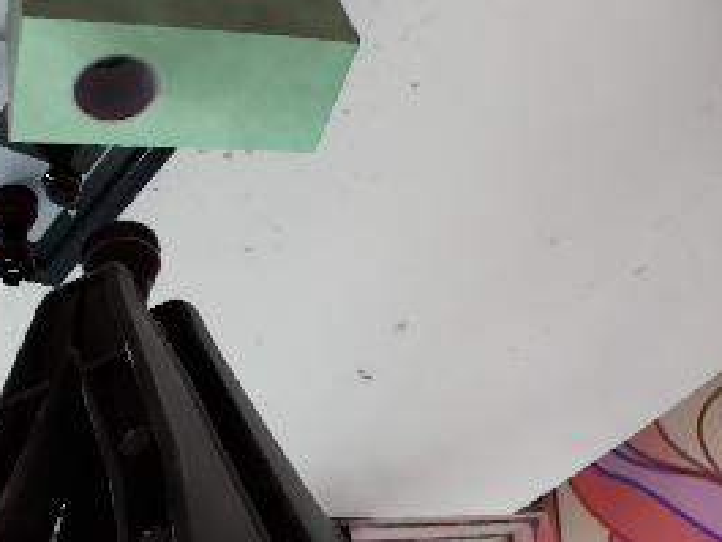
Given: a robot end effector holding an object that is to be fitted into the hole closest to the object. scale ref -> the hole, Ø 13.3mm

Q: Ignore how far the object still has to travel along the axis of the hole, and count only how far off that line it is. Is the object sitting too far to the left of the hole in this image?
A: Yes

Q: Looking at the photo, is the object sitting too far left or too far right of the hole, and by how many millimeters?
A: Too far left, 3.3 mm

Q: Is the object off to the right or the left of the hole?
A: It's off to the left.

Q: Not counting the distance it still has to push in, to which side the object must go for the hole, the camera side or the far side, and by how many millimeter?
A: To the camera side, 9.6 mm.
